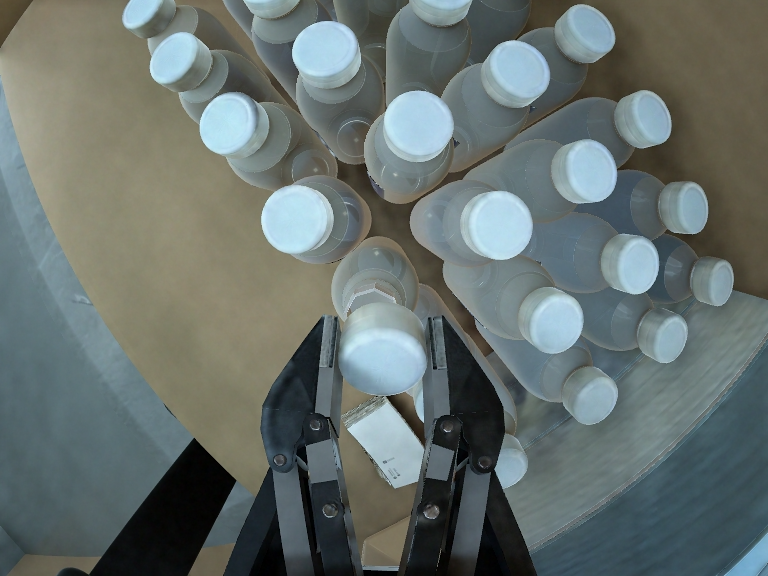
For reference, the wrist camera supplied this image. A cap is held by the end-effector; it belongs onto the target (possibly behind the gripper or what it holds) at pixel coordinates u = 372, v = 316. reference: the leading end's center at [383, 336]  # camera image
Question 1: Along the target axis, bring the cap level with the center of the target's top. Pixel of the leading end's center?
[383, 316]
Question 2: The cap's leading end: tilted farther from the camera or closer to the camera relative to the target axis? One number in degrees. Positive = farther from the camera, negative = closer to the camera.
-19.2
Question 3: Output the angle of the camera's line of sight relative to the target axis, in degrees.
15.7
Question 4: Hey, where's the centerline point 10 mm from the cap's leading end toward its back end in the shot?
[382, 353]
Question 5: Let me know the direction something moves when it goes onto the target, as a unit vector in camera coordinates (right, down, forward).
[0.00, -0.19, 0.98]
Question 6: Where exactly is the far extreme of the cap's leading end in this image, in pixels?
[380, 366]
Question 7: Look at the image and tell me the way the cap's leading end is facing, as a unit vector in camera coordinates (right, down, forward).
[0.01, -0.50, 0.87]
